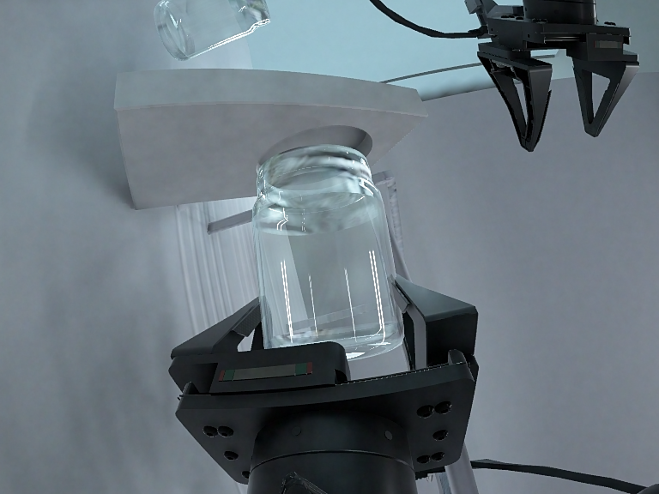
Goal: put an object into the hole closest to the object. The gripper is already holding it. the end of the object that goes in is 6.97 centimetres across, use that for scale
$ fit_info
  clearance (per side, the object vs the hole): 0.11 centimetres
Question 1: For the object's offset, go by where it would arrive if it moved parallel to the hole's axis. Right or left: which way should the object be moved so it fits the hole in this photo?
right

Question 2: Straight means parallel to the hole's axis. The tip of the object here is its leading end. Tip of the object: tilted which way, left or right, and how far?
7.1° to the right

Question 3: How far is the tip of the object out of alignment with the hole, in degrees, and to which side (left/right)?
7.1 degrees, right

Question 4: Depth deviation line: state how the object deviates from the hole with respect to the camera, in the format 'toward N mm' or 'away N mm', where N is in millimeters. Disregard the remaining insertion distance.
away 7.4 mm

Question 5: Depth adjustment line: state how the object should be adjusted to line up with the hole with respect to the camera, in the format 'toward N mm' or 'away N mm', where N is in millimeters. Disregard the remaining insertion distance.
toward 7.4 mm

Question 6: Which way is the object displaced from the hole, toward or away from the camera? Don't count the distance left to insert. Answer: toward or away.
away
